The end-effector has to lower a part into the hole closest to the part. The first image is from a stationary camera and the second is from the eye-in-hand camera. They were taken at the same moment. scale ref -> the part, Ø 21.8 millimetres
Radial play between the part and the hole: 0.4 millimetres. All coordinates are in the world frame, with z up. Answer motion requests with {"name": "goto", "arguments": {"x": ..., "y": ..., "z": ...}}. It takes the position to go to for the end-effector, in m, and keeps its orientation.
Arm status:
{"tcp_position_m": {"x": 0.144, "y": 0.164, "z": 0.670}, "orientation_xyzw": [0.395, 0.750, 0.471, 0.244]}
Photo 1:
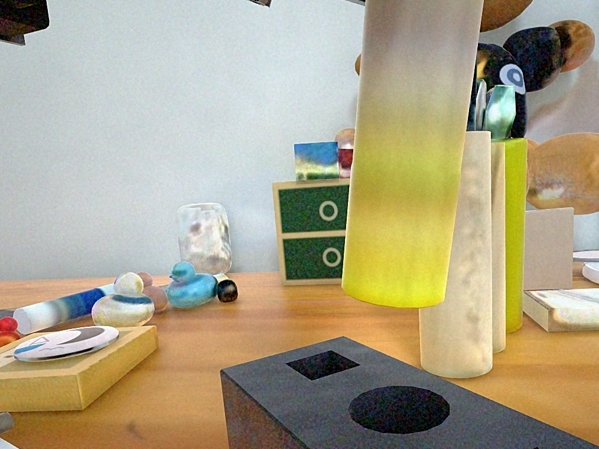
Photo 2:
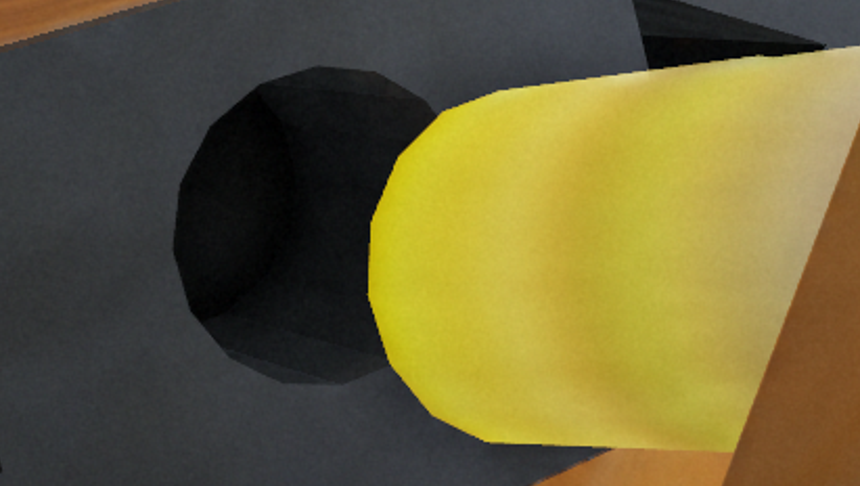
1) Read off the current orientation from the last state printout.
[0.395, 0.750, 0.471, 0.244]
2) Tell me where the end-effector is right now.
{"x": 0.144, "y": 0.164, "z": 0.670}
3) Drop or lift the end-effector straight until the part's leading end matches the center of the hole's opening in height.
{"name": "goto", "arguments": {"x": 0.144, "y": 0.164, "z": 0.643}}
